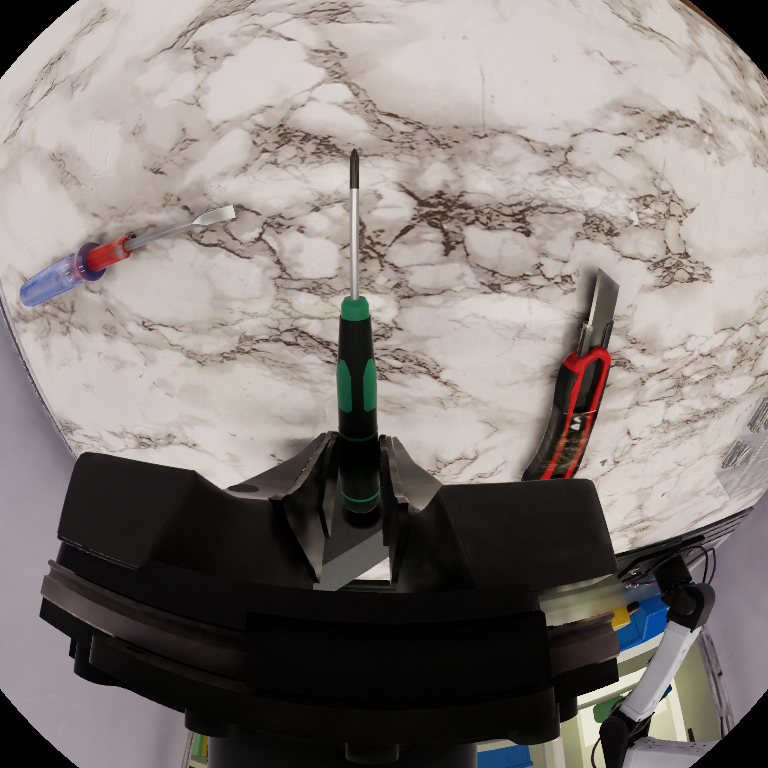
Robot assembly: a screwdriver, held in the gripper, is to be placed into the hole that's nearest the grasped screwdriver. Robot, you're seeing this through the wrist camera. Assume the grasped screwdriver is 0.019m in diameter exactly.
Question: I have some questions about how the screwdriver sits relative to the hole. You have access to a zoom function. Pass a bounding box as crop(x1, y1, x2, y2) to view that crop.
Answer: crop(260, 350, 450, 540)
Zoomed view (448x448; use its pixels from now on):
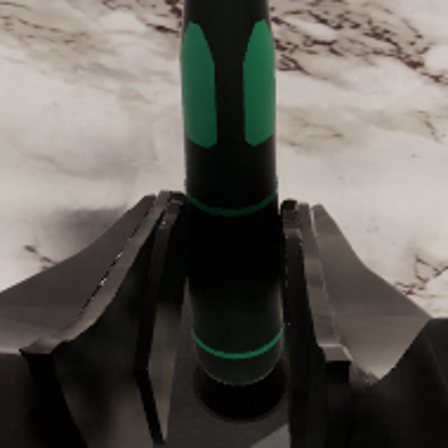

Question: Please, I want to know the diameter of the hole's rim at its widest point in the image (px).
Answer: 90 px

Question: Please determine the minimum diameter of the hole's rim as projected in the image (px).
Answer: 73 px

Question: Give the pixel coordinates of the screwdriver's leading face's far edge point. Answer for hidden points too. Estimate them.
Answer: (236, 328)

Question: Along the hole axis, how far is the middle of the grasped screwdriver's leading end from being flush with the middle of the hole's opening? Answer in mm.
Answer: 12.1 mm

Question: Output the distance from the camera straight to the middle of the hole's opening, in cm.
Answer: 18.5 cm

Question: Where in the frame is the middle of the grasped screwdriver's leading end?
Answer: (238, 357)

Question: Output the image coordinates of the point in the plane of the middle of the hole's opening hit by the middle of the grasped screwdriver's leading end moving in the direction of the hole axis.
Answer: (240, 387)

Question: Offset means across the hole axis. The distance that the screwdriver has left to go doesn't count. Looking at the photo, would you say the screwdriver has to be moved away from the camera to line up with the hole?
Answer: Yes

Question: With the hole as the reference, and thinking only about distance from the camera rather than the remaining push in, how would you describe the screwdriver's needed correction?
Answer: Further from the camera

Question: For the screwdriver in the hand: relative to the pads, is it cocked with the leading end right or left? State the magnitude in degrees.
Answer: 0°

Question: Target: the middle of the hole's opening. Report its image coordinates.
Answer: (241, 381)

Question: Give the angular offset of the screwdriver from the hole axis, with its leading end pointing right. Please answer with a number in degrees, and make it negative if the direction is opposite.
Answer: -1

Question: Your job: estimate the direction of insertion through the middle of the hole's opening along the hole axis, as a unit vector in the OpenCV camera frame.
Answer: [-0.01, 0.82, 0.57]

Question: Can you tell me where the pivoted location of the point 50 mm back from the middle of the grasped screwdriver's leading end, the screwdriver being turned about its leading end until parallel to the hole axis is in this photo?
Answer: (226, 186)

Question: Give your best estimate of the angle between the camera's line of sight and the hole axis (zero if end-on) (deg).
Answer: 34°

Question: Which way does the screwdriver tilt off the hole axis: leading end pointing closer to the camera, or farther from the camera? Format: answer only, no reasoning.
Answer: closer
